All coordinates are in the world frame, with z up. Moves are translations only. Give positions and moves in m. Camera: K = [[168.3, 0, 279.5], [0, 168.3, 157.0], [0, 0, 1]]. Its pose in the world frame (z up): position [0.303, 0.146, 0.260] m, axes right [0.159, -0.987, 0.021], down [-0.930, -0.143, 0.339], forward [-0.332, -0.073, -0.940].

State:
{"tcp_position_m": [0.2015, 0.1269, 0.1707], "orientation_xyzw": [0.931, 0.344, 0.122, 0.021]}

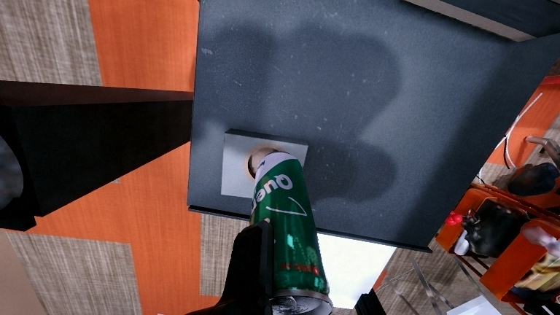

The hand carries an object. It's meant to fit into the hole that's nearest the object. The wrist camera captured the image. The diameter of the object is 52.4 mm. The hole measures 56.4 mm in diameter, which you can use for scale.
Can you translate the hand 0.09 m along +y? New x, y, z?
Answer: [0.2015, 0.2169, 0.1707]
